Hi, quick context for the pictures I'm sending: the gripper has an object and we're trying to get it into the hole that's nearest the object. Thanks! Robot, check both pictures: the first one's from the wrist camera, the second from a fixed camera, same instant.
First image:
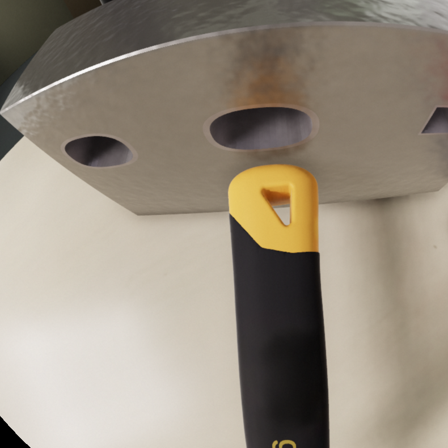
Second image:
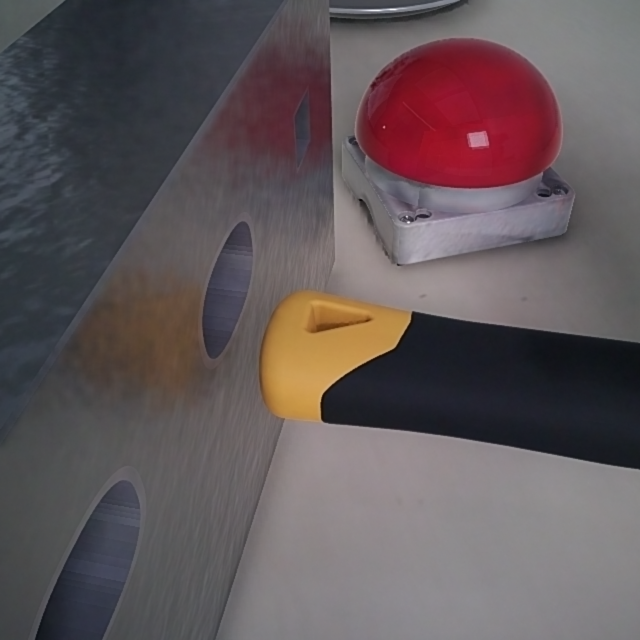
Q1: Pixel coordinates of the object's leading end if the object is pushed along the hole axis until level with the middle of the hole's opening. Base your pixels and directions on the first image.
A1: (271,158)
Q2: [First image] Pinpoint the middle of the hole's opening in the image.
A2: (261,130)
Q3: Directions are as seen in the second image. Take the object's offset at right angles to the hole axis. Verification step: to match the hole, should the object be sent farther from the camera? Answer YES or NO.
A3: NO
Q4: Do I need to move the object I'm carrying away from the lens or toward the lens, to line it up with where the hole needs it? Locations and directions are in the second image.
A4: I need to move it toward the lens.
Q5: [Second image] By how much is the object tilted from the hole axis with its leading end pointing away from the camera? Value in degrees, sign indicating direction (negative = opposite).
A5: -1
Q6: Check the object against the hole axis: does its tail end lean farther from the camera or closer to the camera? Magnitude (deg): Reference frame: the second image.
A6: Farther, 1 degree
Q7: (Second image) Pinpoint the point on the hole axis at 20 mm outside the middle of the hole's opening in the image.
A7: (313,298)
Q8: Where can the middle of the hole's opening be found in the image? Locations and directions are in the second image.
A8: (229,287)
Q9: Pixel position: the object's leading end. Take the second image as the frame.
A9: (267,348)
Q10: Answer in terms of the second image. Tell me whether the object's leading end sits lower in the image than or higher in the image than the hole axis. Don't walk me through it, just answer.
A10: Lower
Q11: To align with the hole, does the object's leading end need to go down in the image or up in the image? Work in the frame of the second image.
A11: Up
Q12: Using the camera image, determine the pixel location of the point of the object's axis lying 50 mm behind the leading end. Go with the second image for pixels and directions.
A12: (465,375)
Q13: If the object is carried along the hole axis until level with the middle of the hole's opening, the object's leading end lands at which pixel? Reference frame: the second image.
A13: (241,345)
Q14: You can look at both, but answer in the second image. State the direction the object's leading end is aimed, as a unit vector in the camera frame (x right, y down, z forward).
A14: [-0.98, -0.13, 0.16]
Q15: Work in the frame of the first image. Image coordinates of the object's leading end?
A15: (272,172)
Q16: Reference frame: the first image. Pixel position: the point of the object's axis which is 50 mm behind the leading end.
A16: (280,297)
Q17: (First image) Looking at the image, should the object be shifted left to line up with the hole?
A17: Yes
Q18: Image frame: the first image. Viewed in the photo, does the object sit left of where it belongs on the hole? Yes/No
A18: No
